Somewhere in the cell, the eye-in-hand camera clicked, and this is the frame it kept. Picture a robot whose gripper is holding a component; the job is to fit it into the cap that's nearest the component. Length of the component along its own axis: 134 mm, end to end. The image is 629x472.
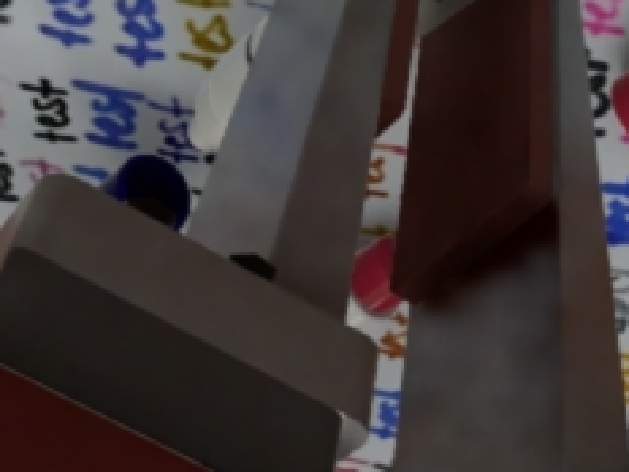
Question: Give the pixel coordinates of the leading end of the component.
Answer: (189, 145)
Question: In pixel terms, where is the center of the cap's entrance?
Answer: (156, 192)
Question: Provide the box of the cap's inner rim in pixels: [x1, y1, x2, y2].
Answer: [126, 159, 186, 226]
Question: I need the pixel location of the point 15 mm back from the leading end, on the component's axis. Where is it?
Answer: (222, 118)
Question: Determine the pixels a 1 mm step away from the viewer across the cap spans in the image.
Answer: 4.1
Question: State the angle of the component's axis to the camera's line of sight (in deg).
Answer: 28.3 degrees
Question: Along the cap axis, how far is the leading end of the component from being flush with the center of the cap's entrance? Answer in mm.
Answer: 16.4 mm
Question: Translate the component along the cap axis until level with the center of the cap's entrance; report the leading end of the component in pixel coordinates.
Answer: (141, 184)
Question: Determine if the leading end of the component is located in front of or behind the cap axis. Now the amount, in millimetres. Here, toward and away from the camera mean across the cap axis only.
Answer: In front, 1.9 mm
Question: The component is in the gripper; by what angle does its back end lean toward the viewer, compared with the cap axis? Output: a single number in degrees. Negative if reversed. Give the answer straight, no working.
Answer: 15.9
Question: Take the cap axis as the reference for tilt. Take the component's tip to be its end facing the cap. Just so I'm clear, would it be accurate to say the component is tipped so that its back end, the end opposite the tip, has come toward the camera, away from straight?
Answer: Yes
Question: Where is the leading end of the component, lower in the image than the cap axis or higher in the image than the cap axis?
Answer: Higher
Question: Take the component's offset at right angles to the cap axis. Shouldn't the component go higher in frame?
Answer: No
